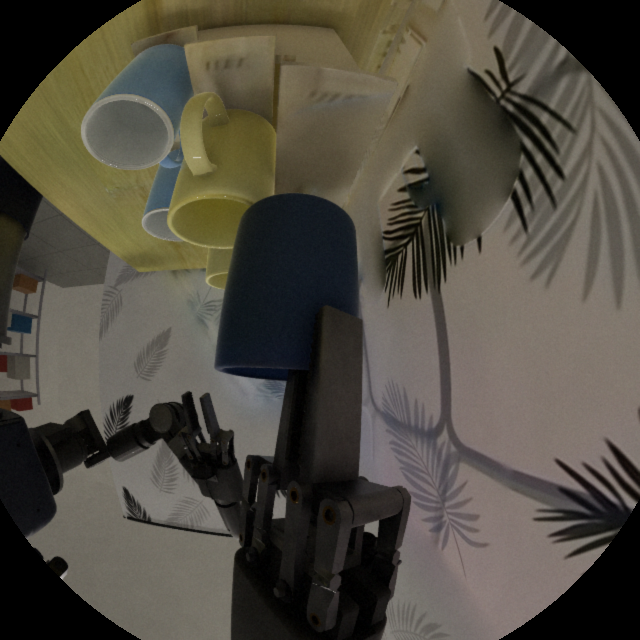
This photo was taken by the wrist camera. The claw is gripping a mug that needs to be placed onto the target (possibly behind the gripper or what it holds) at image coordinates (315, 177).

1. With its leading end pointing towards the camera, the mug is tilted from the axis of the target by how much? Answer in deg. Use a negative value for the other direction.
-9
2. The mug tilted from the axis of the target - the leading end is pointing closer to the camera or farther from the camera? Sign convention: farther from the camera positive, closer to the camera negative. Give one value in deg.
+9
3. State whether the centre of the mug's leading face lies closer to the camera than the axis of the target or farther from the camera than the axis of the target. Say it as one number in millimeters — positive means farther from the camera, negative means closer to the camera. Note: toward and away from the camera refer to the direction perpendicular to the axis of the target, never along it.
-0.6
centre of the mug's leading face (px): (297, 232)
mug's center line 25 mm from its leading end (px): (294, 262)
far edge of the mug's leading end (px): (299, 261)
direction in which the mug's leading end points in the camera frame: [0.03, -0.95, 0.31]
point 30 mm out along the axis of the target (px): (316, 207)
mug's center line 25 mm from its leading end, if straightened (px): (297, 265)
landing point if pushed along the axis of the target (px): (297, 177)
